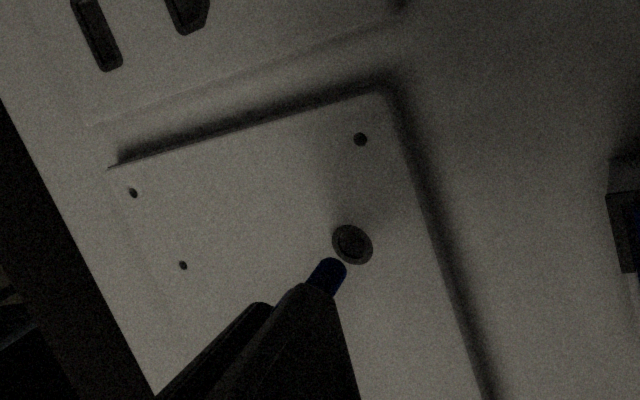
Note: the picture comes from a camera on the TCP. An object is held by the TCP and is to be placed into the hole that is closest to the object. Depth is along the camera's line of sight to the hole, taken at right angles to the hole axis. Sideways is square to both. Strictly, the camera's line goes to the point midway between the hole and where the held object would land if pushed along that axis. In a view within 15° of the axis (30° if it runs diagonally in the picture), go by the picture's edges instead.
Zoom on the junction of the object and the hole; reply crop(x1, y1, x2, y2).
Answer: crop(300, 200, 410, 310)
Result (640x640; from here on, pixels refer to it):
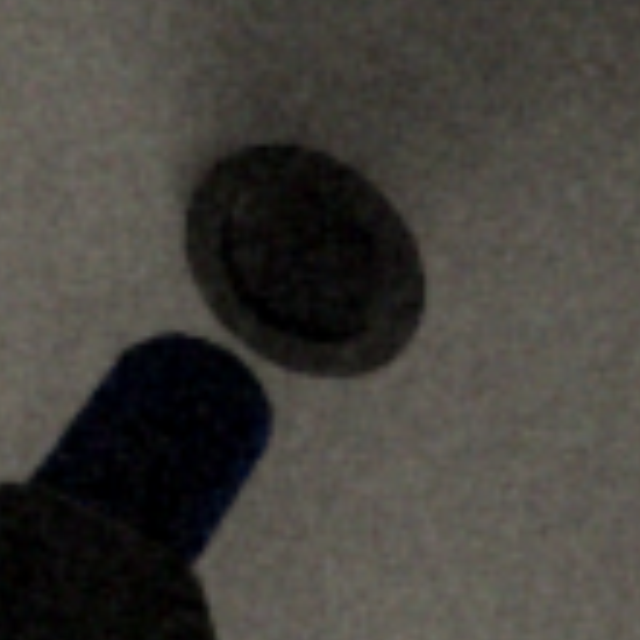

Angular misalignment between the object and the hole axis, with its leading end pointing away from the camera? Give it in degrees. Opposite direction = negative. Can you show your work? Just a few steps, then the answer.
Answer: If it were straight, the object would be seen about 42° from end-on
It's seen about 34° from end-on
Its rear end leans 42 - 34 = 8° nearer to the camera, so its leading end points further from the camera
Answer: 8

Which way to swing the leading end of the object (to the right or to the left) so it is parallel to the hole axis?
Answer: Right

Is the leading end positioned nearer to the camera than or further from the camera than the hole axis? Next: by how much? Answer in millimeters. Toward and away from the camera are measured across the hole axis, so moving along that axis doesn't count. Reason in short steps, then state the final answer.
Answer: Leading end at (189, 407), hole at (302, 263)
Gap along the axis ≈ 9.0 mm
Pushed straight in, it lands at (269, 314)
Its miss has a component of 59.6 px further from the camera
Scale that way ≈ 15.89 px/mm
Offset = 59.6 / 15.89 = 3.8 mm
Answer: 3.8 mm further

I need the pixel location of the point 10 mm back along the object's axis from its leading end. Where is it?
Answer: (118, 512)

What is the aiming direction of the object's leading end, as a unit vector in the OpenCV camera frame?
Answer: [0.34, -0.36, 0.87]
